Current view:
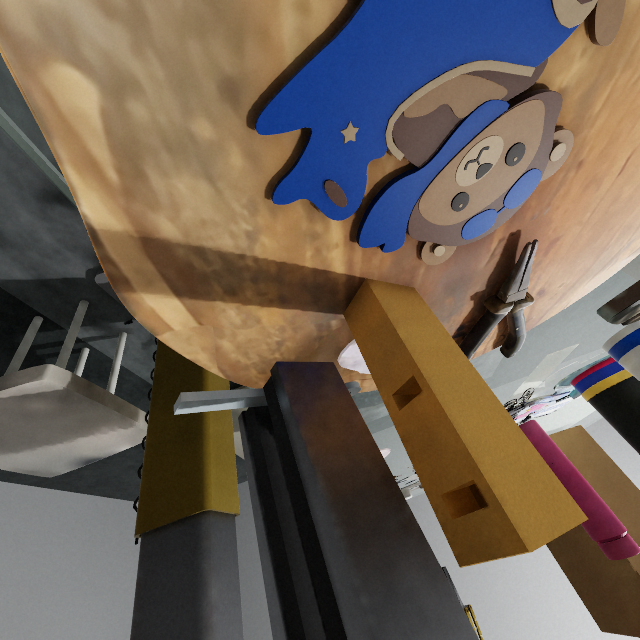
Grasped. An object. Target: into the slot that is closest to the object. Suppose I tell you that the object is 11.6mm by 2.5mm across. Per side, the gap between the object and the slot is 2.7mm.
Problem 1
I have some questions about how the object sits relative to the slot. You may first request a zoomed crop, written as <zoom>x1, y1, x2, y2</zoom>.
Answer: <zoom>310, 320, 450, 460</zoom>
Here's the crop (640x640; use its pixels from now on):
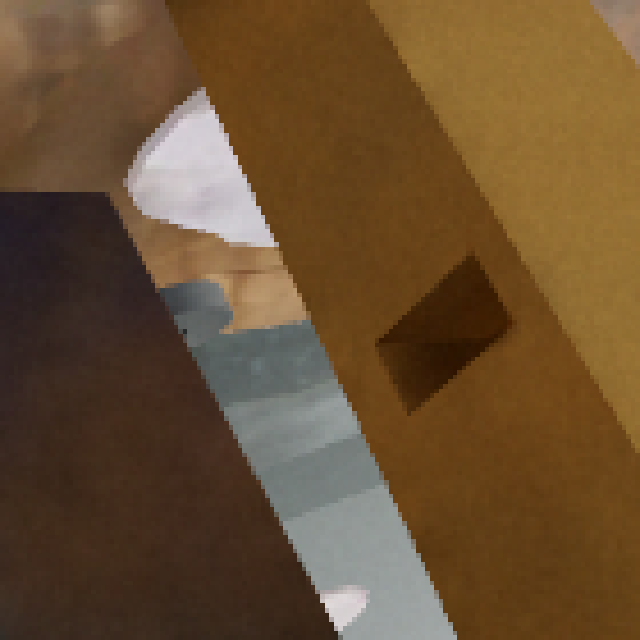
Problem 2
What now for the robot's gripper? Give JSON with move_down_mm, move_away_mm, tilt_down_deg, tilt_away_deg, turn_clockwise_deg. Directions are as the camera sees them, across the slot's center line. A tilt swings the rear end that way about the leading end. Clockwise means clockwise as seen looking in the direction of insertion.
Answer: {"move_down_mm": 2.2, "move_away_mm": -0.6, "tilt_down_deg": -2, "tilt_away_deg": 9, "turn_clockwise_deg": -6}
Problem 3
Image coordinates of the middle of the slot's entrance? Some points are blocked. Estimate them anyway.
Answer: [440, 335]
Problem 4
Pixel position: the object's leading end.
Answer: [213, 321]
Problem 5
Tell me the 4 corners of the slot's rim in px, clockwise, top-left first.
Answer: [373, 344], [472, 250], [514, 324], [408, 416]
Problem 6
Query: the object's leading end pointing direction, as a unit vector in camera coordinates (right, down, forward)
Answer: [0.79, 0.10, 0.60]
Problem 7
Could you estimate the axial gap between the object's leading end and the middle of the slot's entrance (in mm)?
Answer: 26.5 mm
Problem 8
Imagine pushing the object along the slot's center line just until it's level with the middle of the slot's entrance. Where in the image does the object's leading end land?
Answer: [432, 312]
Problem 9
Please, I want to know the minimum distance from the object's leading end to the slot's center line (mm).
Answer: 2.3 mm
